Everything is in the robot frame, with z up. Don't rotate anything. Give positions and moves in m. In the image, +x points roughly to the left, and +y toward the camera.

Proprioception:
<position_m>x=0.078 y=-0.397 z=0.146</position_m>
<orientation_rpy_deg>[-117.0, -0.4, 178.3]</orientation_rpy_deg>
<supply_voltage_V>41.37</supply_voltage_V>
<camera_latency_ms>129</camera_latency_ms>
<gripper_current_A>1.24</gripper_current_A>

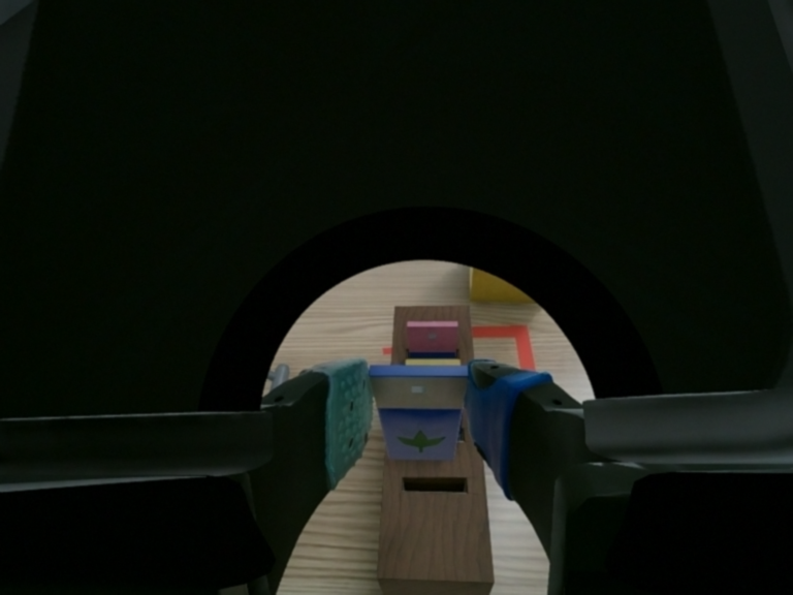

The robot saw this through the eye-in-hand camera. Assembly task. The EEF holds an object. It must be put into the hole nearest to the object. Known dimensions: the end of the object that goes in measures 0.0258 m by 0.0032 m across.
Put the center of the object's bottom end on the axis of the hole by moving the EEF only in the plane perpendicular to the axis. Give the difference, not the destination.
x=-0.005 y=0.000 z=0.000
